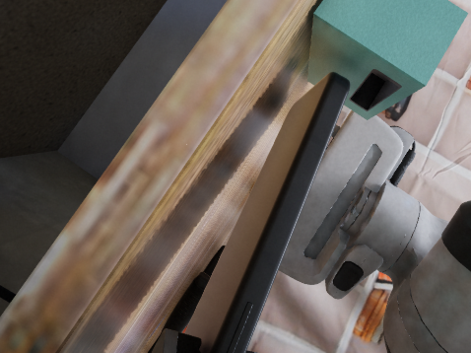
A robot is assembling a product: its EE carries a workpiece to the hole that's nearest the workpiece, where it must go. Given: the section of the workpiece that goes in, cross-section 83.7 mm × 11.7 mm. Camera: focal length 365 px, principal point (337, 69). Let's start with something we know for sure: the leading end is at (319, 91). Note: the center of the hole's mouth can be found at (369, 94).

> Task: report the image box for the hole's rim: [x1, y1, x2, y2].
[349, 70, 399, 110]

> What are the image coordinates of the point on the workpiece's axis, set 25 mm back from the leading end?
(302, 129)

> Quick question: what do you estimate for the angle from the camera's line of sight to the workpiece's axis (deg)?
67°

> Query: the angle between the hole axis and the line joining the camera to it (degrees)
76°

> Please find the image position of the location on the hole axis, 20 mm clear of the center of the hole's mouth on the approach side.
(352, 122)

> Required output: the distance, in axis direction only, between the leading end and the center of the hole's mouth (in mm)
15.2 mm

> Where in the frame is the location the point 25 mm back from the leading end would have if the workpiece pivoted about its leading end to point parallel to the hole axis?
(295, 126)

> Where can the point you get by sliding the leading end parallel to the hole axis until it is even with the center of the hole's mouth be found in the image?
(332, 71)

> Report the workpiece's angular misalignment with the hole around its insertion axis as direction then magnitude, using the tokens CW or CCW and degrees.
CW 12

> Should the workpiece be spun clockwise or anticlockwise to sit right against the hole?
anticlockwise

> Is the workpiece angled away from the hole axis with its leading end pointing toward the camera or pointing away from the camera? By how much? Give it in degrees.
Away, 12°

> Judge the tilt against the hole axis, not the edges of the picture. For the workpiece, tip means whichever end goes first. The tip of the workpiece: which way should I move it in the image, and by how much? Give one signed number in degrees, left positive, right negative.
-10°

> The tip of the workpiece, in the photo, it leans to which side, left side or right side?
left
